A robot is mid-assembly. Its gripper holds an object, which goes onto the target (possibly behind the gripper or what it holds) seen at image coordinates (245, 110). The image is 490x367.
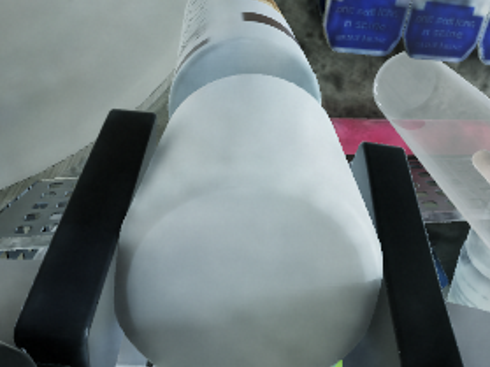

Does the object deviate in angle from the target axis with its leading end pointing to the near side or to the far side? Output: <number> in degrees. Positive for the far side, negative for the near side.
6.9

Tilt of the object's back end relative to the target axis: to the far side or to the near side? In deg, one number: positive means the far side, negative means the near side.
-6.9

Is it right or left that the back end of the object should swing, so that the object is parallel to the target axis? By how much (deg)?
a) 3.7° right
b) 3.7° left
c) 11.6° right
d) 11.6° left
a

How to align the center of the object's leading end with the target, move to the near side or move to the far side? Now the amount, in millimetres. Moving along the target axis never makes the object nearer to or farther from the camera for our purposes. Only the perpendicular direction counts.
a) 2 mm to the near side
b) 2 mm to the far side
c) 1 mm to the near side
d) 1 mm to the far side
a

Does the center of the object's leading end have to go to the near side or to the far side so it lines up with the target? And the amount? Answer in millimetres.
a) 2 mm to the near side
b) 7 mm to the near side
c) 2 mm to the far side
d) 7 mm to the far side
a

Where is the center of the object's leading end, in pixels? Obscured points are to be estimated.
(249, 157)

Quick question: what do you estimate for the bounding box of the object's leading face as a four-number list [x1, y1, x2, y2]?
[160, 73, 337, 233]

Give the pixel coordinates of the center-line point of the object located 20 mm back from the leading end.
(248, 209)

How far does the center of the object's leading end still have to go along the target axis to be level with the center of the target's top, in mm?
17 mm

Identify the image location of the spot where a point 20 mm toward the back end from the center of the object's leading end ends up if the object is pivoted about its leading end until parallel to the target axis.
(258, 221)

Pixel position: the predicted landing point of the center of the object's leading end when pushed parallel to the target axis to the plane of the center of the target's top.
(244, 119)
